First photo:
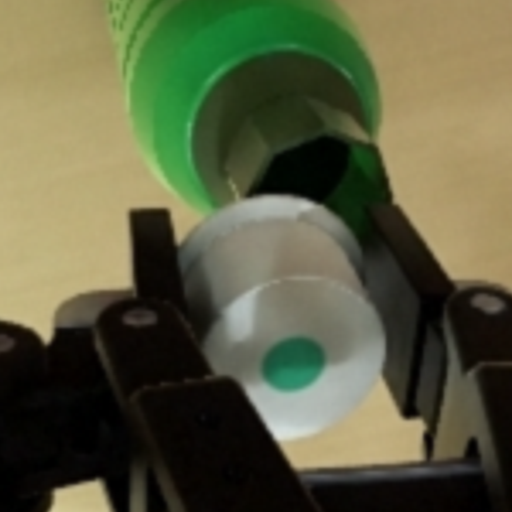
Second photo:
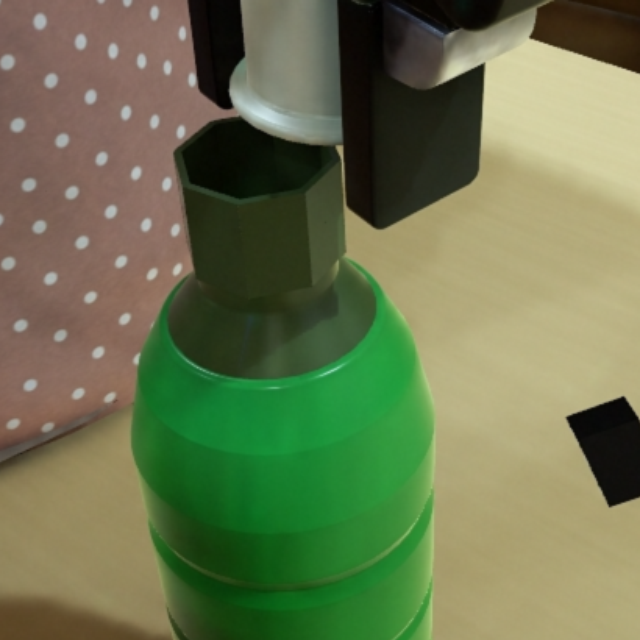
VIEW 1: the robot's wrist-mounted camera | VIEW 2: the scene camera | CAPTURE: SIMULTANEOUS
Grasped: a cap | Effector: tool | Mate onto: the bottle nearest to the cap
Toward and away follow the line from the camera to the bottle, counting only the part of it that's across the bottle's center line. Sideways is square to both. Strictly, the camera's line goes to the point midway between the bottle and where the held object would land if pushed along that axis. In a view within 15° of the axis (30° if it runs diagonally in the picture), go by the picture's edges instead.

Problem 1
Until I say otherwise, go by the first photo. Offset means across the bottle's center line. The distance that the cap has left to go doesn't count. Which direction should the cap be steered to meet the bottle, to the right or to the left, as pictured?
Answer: It should be steered to the right.

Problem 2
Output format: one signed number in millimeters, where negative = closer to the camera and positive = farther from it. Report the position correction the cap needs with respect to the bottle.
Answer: -2

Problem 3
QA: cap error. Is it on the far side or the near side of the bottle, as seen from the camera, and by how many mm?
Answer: Far side, 2 mm
